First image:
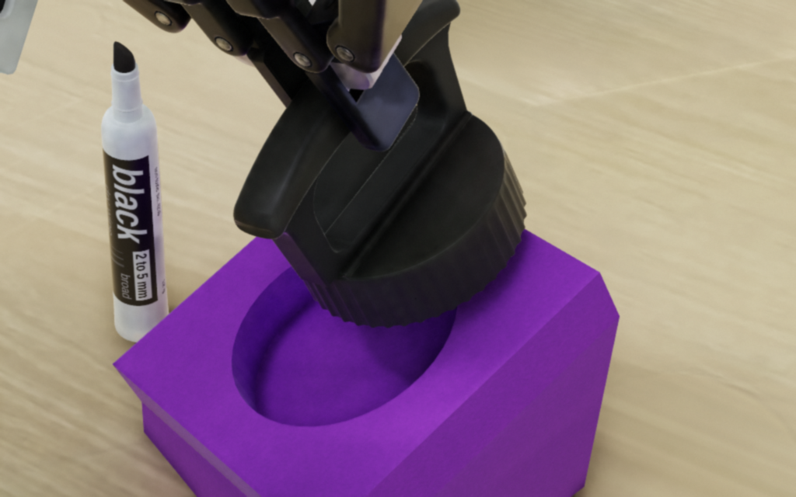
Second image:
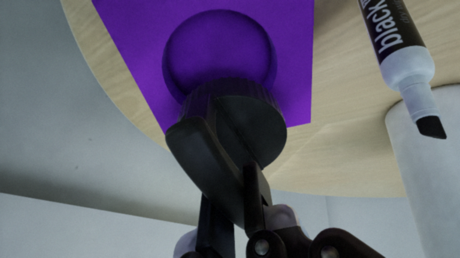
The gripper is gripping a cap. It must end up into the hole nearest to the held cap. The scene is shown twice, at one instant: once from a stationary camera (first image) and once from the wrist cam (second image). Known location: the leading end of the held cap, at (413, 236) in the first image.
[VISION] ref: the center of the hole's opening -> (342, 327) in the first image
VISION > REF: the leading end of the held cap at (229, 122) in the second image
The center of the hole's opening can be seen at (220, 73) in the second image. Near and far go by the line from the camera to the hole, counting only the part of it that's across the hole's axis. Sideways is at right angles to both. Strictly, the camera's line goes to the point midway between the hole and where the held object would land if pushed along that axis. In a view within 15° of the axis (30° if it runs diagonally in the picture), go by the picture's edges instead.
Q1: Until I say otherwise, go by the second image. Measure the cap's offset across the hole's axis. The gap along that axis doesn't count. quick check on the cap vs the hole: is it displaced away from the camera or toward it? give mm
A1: away from the camera, 32.2 mm
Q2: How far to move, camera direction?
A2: 32.2 mm toward the camera.
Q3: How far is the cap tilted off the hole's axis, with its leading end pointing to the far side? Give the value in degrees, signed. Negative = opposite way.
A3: -1
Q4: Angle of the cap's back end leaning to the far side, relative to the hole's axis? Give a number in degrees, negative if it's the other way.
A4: 1
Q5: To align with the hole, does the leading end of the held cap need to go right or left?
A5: left
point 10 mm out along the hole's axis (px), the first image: (329, 305)
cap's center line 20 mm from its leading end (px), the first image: (390, 190)
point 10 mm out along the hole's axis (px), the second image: (221, 80)
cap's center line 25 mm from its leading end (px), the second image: (232, 148)
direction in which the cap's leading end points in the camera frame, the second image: [-0.05, -0.64, 0.77]
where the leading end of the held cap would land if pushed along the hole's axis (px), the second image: (228, 114)
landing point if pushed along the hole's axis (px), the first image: (424, 257)
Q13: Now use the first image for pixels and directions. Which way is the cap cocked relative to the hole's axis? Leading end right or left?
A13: left
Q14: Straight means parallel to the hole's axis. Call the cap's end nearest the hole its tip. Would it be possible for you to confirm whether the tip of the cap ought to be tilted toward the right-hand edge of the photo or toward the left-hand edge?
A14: It ought to be tilted toward the right-hand edge.
